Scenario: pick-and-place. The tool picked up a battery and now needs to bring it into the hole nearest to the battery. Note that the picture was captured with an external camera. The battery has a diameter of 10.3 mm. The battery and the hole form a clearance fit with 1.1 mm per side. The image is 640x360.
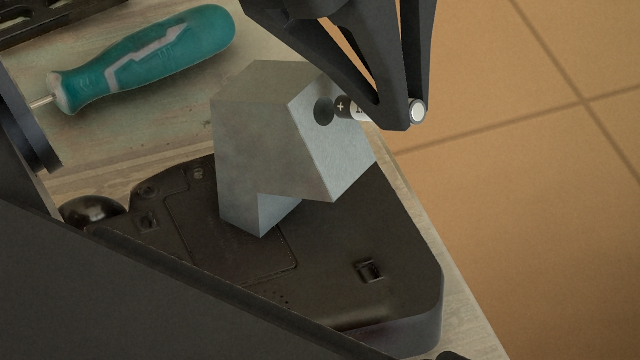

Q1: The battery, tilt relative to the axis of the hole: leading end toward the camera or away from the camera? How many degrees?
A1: 1° toward
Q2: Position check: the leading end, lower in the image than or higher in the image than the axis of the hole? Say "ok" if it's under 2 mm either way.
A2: higher
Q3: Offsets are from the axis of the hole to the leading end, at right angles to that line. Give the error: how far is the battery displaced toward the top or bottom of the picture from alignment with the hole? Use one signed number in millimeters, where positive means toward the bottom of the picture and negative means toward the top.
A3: -2.5 mm
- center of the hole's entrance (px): (324, 111)
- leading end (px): (339, 106)
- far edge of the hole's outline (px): (334, 111)
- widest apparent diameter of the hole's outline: 30 px
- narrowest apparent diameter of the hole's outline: 22 px
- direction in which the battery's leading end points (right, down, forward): [-0.70, -0.08, 0.71]
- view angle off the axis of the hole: 44°
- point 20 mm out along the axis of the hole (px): (357, 113)
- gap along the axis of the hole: 10.0 mm
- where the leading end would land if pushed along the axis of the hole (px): (323, 105)
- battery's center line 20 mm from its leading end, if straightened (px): (373, 108)
